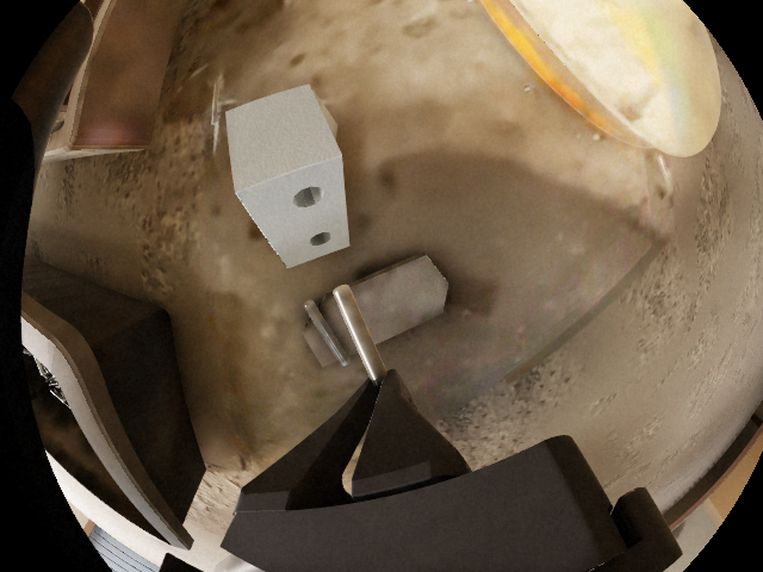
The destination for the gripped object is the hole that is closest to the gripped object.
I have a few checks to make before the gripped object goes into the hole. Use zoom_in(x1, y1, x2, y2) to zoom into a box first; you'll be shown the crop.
zoom_in(260, 210, 420, 370)
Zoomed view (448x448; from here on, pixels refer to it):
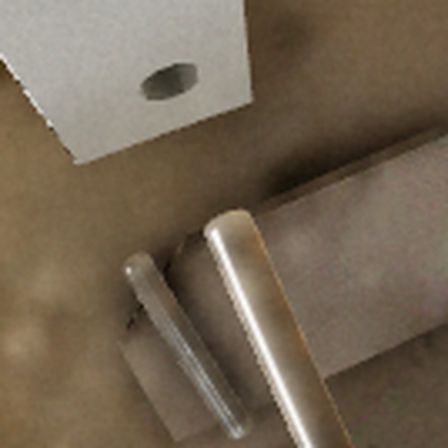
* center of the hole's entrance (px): (171, 82)
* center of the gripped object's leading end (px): (224, 216)
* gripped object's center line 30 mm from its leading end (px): (306, 404)
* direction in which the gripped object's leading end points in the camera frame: [-0.40, -0.91, 0.10]
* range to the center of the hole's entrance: 12.5 cm
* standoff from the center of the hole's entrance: 22.8 mm
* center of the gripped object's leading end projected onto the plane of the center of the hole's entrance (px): (176, 85)
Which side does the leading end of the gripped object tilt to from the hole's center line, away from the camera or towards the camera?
towards
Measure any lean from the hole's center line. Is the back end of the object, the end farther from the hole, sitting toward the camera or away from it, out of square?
Away from it
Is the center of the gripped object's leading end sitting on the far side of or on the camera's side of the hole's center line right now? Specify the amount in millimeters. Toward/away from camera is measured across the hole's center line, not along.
far side, 1.7 mm
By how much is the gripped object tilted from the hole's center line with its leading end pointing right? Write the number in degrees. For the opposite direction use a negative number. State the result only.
-2
